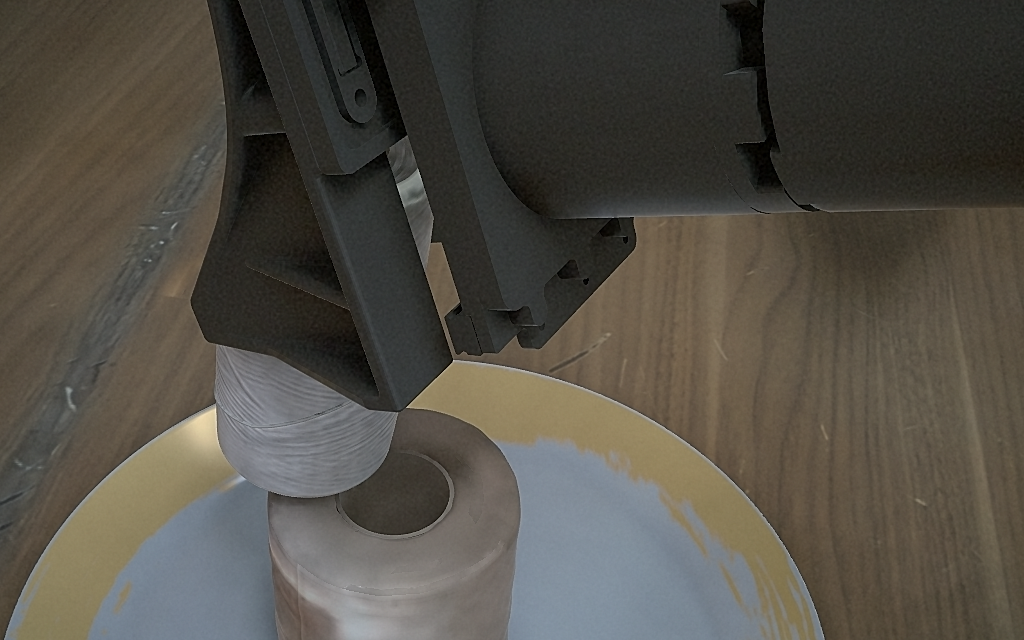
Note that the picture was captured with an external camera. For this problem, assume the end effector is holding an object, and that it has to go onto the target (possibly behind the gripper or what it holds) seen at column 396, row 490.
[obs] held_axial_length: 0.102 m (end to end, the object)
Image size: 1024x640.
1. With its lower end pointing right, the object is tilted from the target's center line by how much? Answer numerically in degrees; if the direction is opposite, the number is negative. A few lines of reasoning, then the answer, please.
Lower end at (304, 437)
20 mm back along its center line: (309, 388)
If it were straight, that would be at (301, 386)
The difference has a component of 8.7 px right
At about 3.69 px/mm, that's 8.7 / 3.69 = 2.4 mm
Its back end leans asin(2.4 / 20) = 7° that way, so its lower end points left
Answer: -7
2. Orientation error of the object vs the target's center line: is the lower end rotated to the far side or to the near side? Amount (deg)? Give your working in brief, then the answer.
If it were straight, the object would be seen about 45° from end-on
It's seen about 43° from end-on
Its back end leans 45 - 43 = 2° to the near side, so its lower end points to the far side
Answer: Far side, 2°
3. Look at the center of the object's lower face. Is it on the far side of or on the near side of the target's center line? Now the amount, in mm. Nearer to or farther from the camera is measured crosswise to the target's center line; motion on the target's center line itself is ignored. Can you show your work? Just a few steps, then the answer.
Lower end at (304, 437), target at (396, 490)
Gap along the axis ≈ 6.5 mm
Pushed straight on, it lands at (305, 453)
Its miss has a component of 40.9 px to the far side
Scale that way ≈ 2.59 px/mm
Offset = 40.9 / 2.59 = 15.8 mm
Answer: Far side, 15.8 mm
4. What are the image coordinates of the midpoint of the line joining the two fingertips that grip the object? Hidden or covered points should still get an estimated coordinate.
(266, 269)
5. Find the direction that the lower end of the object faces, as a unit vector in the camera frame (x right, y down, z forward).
[-0.18, 0.74, 0.64]
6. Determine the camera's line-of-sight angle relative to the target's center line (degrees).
42°
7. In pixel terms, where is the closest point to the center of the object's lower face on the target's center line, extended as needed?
(396, 474)
